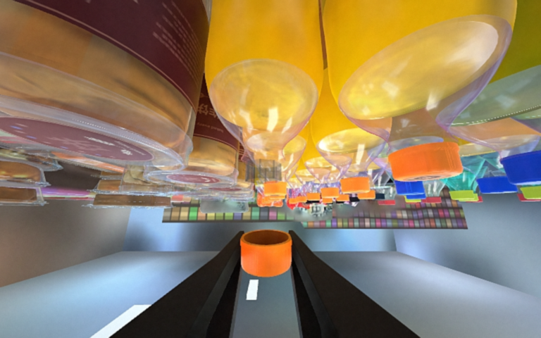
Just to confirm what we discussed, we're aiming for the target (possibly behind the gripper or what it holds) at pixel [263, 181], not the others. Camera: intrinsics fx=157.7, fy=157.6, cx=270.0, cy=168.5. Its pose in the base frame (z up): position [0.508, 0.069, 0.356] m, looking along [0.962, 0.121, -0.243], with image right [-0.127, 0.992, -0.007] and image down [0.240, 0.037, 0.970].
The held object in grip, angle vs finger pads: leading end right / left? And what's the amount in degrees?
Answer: right, 0.4 degrees
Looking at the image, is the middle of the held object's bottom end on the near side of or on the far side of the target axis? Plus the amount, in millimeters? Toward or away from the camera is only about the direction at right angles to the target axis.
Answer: Hard to tell from this view: probably between 18.0 mm to the near side and 0.0 mm. I'd look again from closer, or from another side.
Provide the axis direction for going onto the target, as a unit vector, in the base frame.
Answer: [0.00, 0.00, -1.00]
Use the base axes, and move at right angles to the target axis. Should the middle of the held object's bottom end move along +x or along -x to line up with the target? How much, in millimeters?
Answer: Unclear from this view: somewhere between 4.0 mm +x and 21.0 mm +x. A closer look or another angle would help.
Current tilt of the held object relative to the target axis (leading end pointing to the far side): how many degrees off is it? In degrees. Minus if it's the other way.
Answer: -8.0
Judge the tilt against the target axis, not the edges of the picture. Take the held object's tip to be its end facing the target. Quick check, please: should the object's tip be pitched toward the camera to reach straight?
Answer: No
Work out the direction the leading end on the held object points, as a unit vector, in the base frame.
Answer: [-0.14, -0.03, -0.99]
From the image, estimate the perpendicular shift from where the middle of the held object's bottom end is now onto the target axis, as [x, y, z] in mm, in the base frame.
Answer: [7.4, -2.0, 0.0]
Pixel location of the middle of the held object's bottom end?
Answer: [266, 236]
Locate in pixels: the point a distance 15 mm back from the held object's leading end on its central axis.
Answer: [266, 262]
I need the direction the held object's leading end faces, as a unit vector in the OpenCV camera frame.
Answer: [0.00, -0.99, 0.11]
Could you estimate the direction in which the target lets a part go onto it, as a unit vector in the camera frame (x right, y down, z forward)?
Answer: [0.01, -0.97, 0.24]
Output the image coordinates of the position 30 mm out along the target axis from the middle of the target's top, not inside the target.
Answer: [262, 225]
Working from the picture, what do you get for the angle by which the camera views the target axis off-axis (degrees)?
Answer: 80.3 degrees
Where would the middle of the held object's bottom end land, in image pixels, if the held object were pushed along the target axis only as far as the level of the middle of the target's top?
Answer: [266, 179]
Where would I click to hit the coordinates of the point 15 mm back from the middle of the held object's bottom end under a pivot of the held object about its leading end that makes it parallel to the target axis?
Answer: [265, 263]
